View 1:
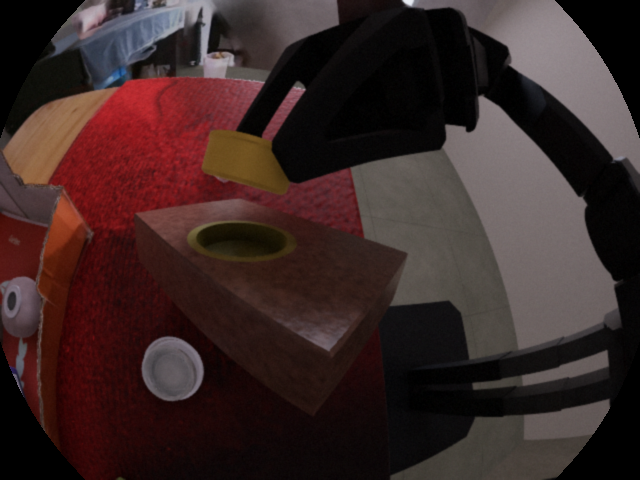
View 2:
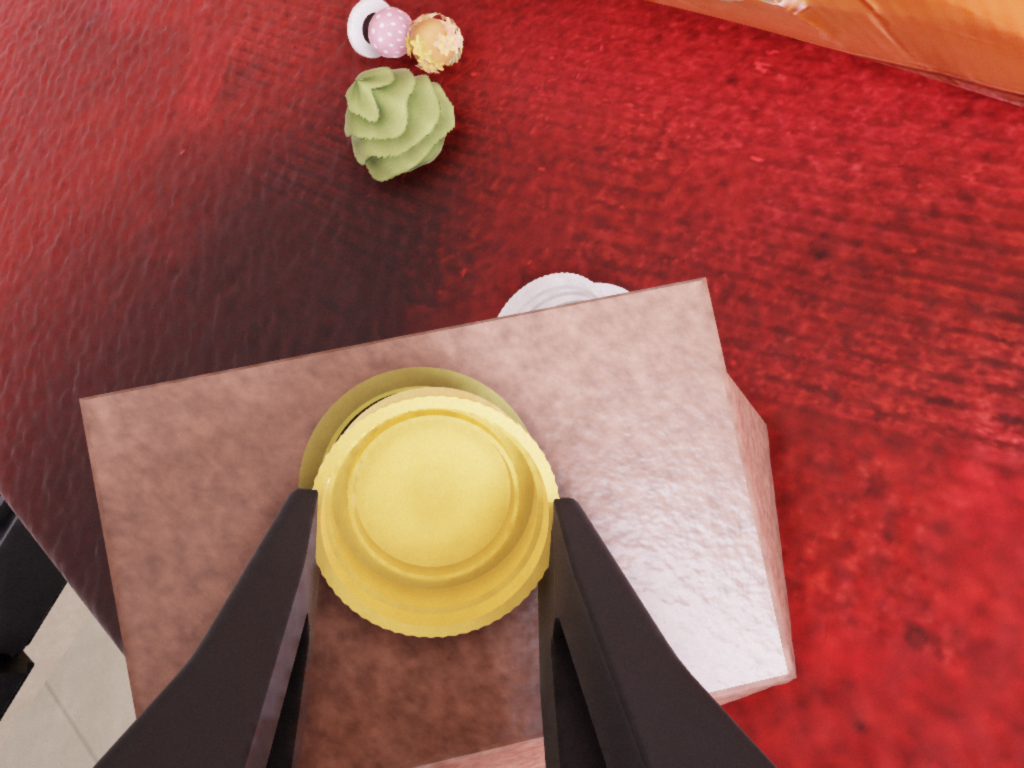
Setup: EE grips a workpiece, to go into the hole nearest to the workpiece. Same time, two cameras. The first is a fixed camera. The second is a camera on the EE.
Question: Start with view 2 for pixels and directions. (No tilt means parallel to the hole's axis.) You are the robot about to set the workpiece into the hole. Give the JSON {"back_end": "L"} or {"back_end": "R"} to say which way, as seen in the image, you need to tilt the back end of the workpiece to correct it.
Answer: {"back_end": "L"}
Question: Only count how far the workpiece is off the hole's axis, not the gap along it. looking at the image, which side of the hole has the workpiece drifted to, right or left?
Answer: right
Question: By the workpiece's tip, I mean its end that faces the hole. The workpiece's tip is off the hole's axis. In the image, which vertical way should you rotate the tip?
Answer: Down
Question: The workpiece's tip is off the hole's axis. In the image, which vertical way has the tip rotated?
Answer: Up
